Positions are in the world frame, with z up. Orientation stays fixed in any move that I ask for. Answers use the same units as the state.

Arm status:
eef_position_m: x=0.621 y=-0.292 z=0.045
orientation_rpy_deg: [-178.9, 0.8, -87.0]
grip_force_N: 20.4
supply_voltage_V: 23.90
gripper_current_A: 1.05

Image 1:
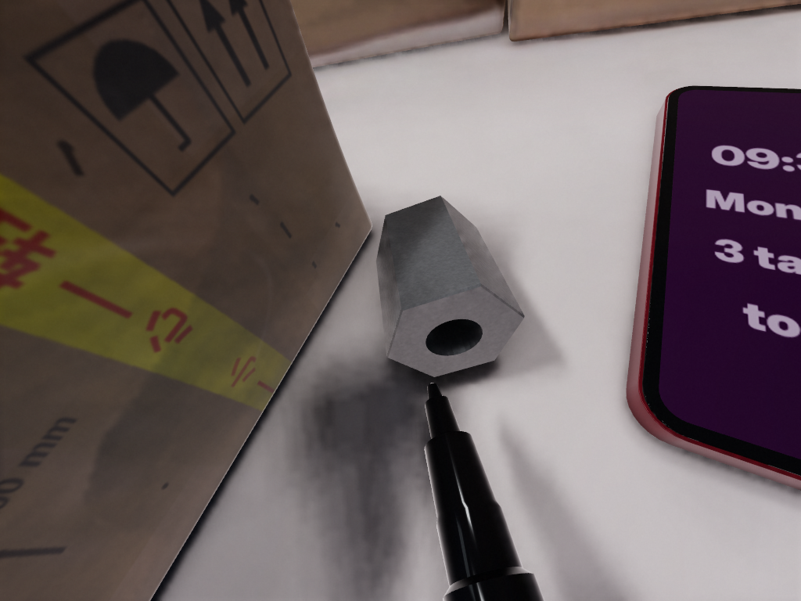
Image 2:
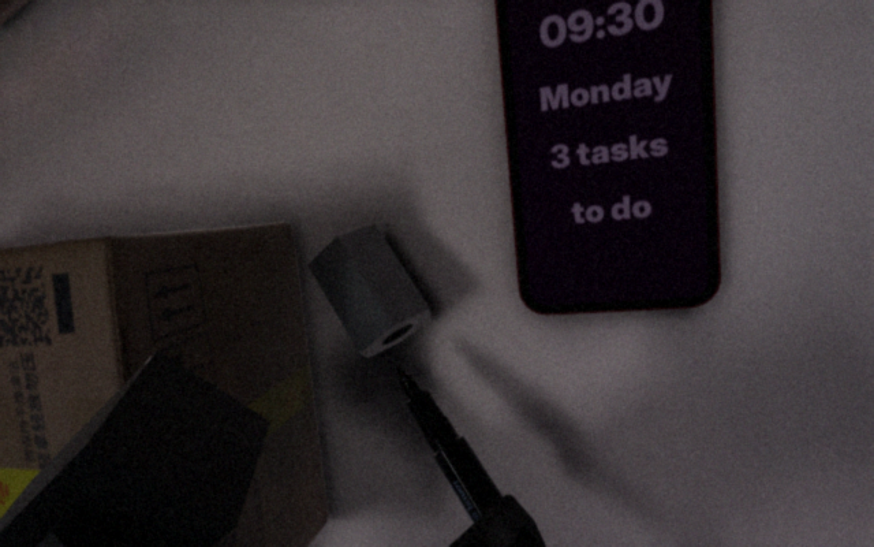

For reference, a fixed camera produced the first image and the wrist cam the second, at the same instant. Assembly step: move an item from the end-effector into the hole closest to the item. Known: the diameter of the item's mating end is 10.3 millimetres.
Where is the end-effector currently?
x=0.621 y=-0.292 z=0.045
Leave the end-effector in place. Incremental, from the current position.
x=0.000 y=0.000 z=0.000
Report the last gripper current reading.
1.05 A
